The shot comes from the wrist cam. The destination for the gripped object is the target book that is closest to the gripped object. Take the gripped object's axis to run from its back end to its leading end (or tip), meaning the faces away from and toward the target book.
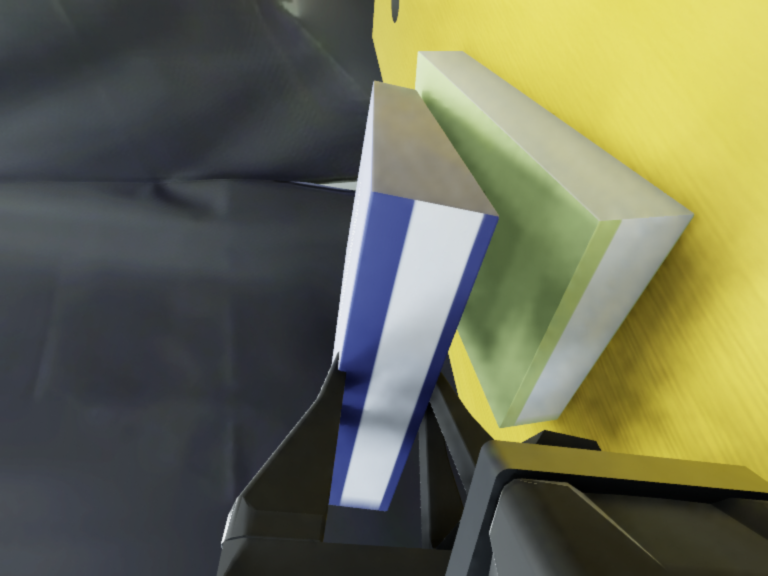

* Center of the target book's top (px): [451, 212]
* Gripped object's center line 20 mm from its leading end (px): [376, 242]
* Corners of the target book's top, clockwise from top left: [417, 50], [601, 220], [498, 429], [404, 209]
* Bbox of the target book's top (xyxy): [404, 50, 601, 429]
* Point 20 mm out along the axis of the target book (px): [425, 213]
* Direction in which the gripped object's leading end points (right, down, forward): [0.98, 0.15, 0.12]
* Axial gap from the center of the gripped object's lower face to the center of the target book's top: 43 mm
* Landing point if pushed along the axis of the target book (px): [468, 241]

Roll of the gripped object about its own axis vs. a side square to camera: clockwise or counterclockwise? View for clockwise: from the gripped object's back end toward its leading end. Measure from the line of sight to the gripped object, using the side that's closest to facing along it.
Clockwise

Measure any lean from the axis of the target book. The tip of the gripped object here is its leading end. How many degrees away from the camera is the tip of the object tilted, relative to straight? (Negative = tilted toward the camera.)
-4.0°

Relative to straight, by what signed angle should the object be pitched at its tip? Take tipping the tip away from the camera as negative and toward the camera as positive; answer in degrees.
-4.0°

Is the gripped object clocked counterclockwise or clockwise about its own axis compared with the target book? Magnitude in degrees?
7.9 degrees counterclockwise

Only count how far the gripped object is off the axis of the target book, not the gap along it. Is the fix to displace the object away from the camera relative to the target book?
Yes

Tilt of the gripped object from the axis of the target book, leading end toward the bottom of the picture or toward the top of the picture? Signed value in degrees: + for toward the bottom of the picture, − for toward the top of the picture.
13.9

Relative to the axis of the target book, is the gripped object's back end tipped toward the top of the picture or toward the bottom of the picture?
Up

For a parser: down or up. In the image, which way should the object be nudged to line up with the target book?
up

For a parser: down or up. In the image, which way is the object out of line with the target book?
down
